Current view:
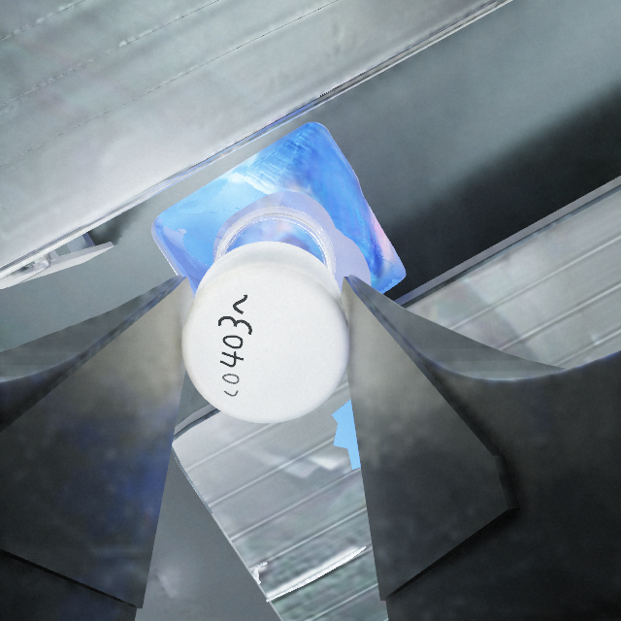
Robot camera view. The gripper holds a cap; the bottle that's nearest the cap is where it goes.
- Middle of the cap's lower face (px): (269, 314)
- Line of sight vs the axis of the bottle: 8 degrees
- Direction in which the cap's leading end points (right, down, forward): [-0.05, -0.30, 0.95]
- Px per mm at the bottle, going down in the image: 3.6
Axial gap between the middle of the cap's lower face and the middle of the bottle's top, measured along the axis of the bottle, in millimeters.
Can't tell exactly when looking along the axis: roughly 0 to 15 mm. A side view would settle it.
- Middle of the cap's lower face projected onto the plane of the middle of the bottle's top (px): (269, 310)
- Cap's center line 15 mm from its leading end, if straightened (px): (268, 327)
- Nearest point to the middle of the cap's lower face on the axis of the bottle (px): (271, 278)
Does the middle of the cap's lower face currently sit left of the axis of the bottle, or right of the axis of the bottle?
Left
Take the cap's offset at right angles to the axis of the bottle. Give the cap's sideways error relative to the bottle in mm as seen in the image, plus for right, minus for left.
-0.8 mm
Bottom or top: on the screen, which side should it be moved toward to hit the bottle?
top
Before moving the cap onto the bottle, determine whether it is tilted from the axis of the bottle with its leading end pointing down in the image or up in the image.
Up
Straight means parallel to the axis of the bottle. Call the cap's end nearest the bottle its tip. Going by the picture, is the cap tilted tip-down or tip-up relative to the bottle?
tip-up
